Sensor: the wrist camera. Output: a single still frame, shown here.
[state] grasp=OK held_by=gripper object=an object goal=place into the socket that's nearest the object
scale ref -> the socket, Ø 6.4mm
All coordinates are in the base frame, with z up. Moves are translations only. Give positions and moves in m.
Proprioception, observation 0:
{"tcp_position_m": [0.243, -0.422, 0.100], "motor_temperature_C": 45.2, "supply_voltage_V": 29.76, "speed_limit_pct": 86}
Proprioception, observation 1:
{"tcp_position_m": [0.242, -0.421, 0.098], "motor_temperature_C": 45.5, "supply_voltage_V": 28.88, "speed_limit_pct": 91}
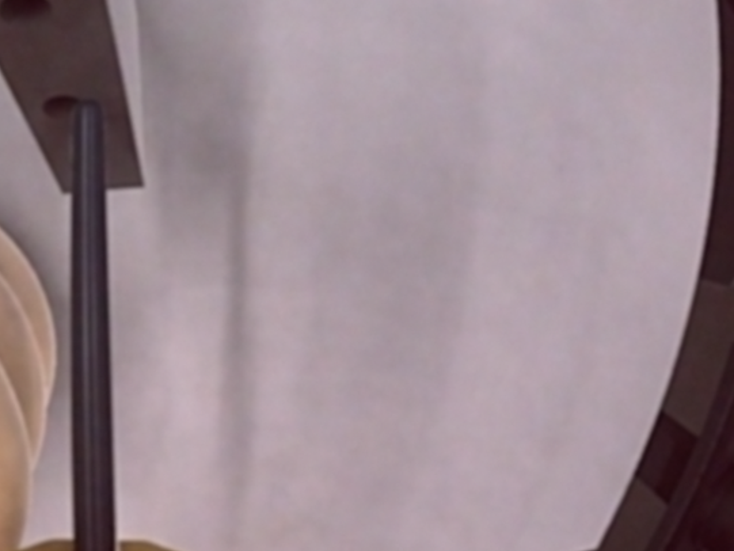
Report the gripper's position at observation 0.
[0.243, -0.422, 0.100]
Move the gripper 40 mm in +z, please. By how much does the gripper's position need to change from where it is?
[0.000, 0.000, 0.040]
